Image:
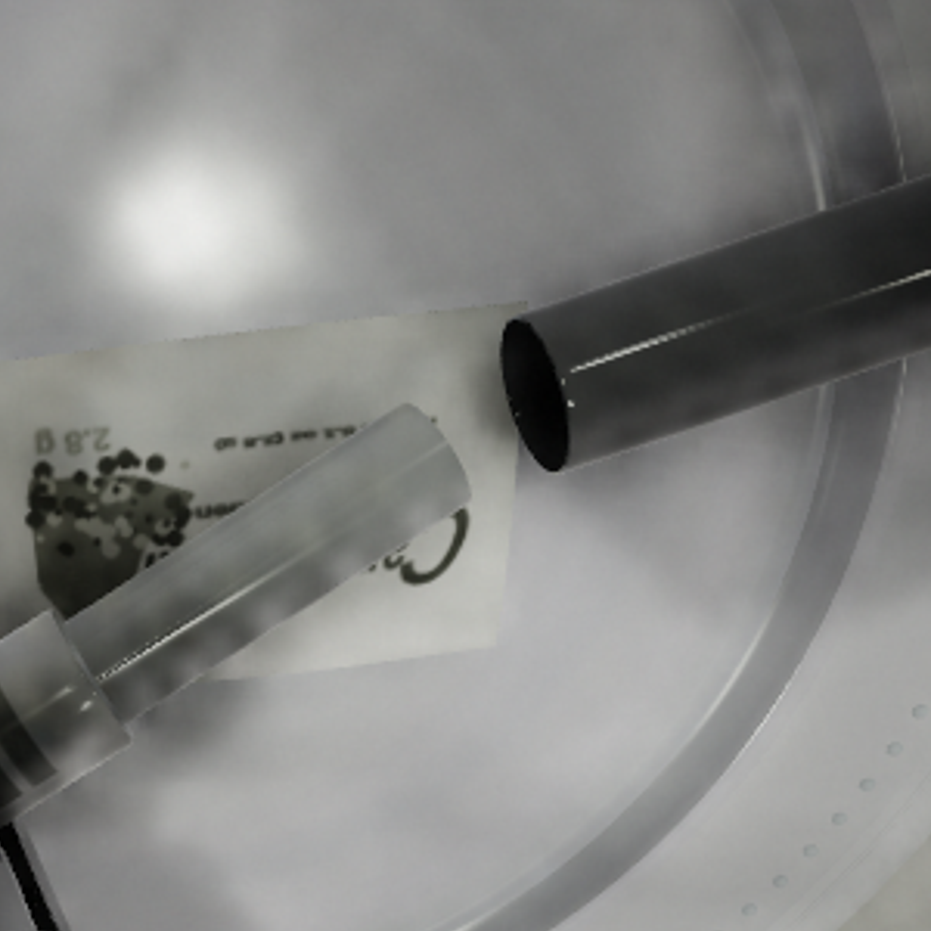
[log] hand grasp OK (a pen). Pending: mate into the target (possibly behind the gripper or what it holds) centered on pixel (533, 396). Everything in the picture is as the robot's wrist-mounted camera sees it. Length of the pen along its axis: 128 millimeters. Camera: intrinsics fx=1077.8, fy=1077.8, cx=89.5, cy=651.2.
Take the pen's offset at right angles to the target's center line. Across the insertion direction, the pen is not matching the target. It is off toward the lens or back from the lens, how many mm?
Toward the lens, 1.5 mm.
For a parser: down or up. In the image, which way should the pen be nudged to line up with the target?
up
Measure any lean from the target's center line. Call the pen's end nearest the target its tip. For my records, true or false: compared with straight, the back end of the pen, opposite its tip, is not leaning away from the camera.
True
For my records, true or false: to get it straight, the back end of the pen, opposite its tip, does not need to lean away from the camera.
False
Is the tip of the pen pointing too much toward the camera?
No
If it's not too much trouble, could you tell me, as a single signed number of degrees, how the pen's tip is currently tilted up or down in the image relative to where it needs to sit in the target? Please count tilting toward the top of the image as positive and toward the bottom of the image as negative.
+14°
